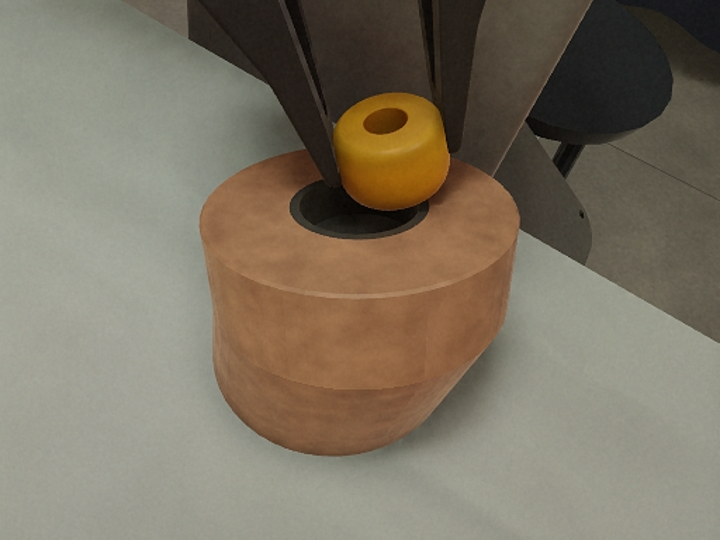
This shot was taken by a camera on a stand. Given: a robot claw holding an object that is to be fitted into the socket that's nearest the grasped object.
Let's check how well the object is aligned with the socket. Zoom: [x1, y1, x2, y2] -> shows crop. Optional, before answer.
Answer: [260, 60, 550, 350]
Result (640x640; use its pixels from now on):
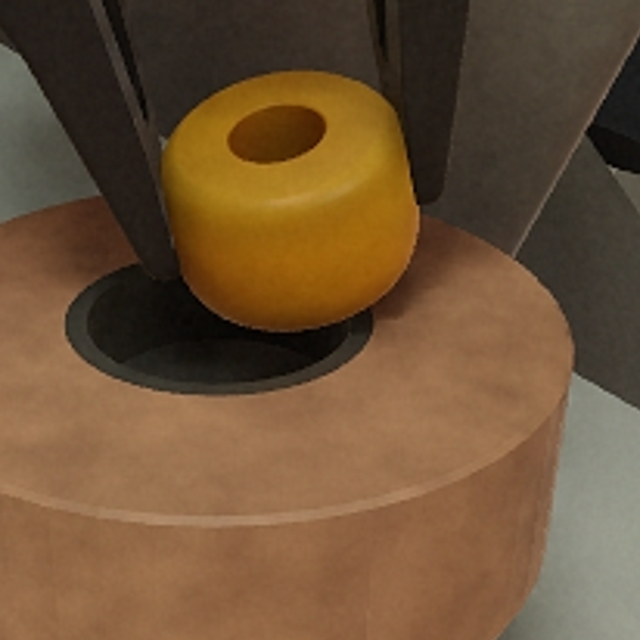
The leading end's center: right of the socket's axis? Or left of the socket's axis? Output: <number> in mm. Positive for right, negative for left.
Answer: +9.5
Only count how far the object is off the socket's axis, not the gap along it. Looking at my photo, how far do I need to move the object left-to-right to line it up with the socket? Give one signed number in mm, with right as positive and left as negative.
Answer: -9.5 mm
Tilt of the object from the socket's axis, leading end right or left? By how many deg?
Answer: Right, 10 degrees
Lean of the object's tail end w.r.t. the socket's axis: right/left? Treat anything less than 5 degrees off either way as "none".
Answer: Left
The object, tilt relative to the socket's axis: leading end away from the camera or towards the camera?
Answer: Away
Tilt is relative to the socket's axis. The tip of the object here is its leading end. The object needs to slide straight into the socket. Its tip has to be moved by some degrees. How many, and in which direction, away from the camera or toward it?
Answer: 14 degrees, toward the camera.
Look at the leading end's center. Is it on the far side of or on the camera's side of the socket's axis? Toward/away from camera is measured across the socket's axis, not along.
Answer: Far side
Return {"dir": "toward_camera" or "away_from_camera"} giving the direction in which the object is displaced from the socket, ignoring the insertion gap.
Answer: {"dir": "away_from_camera"}
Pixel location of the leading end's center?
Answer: [301, 263]
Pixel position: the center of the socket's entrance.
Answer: [218, 317]
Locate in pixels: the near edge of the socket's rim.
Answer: [214, 384]
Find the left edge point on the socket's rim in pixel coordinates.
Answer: [86, 316]
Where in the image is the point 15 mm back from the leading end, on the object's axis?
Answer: [281, 158]
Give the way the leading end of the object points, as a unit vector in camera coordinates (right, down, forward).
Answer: [0.19, 0.66, 0.73]
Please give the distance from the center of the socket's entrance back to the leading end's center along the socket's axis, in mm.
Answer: 3.4 mm
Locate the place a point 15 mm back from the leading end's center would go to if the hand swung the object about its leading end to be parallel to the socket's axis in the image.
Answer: [304, 140]
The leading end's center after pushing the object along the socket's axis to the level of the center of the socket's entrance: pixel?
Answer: [301, 289]
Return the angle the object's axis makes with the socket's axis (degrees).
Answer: 17 degrees
